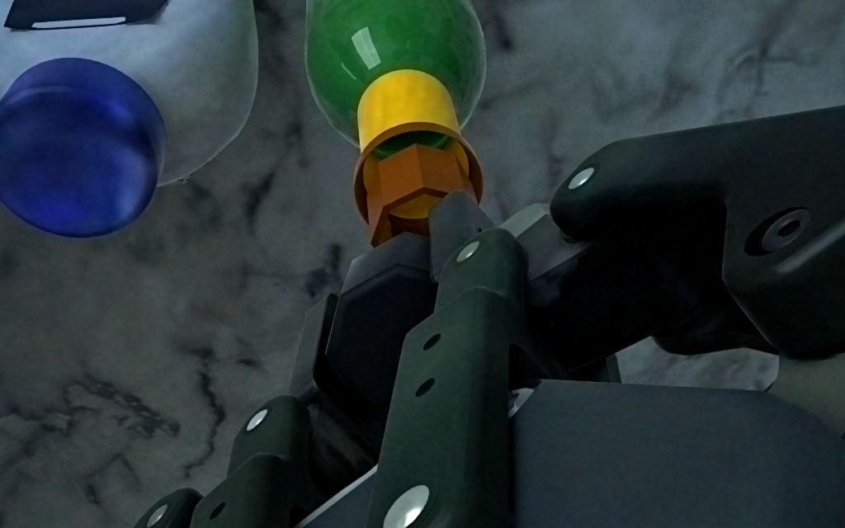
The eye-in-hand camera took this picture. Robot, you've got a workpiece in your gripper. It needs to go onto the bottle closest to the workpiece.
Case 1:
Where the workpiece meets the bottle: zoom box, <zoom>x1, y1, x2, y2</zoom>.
<zoom>290, 120, 630, 460</zoom>
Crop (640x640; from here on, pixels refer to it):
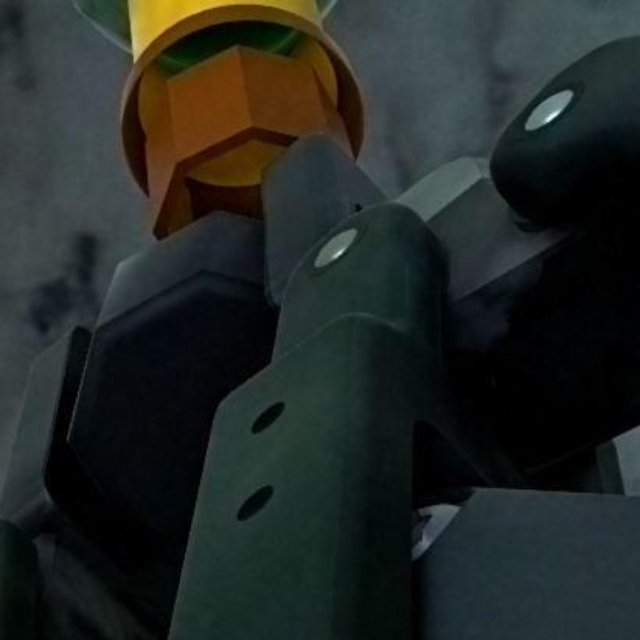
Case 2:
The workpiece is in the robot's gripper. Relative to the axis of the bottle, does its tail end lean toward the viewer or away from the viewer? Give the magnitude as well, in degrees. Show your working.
If it were straight, the workpiece would be seen about 36° from end-on
It's seen about 20° from end-on
Its tail end leans 36 - 20 = 16° toward the viewer, so its leading end points away from the viewer
=> Toward, 16 degrees
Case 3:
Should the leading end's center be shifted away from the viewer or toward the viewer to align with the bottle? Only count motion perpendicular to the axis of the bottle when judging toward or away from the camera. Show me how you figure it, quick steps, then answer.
Leading end at (237, 342), bottle at (260, 220)
Gap along the axis ≈ 18.3 mm
Pushed straight on, it lands at (222, 238)
Its miss has a component of 11.8 px away from the viewer
Scale that way ≈ 8.21 px/mm
Offset = 11.8 / 8.21 = 1.4 mm
=> Toward
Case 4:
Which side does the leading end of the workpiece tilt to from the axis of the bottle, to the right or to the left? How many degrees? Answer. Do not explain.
Right, 5 degrees
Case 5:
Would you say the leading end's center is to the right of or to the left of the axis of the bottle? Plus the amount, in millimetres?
Left, 4.1 mm
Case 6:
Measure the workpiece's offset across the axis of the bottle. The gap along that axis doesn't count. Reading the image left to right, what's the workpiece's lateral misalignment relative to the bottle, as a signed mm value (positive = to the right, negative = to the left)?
-4.1 mm
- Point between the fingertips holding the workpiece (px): (245, 317)
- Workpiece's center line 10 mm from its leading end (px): (231, 380)
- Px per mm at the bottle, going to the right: 9.8
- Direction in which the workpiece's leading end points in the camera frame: [0.04, -0.30, 0.95]
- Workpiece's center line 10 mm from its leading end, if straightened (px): (246, 407)
